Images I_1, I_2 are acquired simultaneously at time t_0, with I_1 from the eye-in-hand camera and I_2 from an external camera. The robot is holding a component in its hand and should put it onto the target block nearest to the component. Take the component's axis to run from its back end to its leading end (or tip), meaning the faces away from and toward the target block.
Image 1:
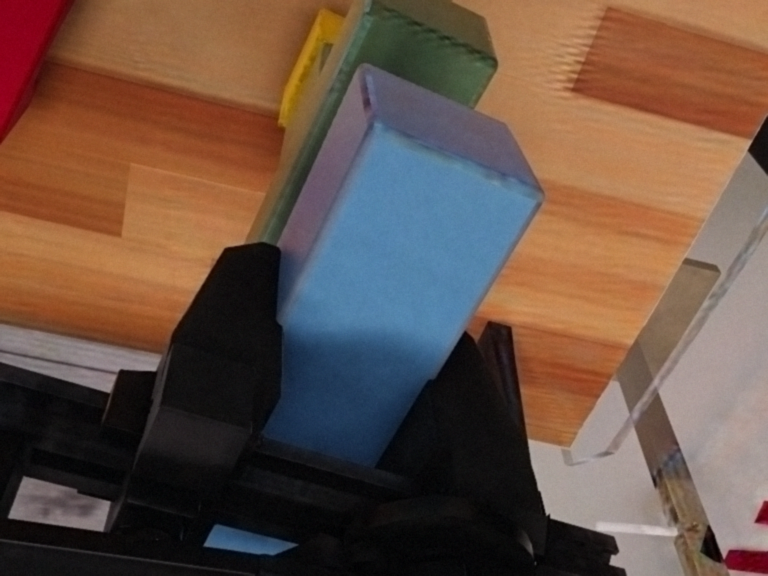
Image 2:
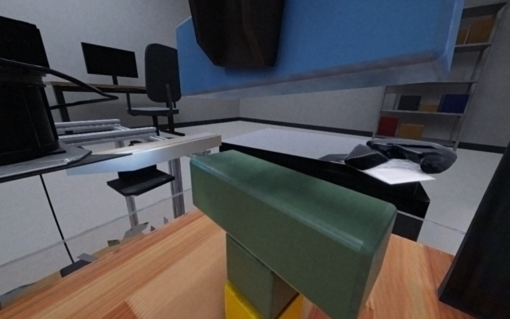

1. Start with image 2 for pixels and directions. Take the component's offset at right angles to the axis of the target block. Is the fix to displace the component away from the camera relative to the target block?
Yes
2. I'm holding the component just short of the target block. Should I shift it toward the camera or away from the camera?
I should shift it away from the camera.
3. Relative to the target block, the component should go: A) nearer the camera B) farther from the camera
B
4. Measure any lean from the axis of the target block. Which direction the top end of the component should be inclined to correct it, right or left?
It should be inclined to the right.
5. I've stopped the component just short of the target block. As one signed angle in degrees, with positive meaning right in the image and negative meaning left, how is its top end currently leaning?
-3°
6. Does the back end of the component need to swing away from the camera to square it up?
No
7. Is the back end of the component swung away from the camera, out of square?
Yes
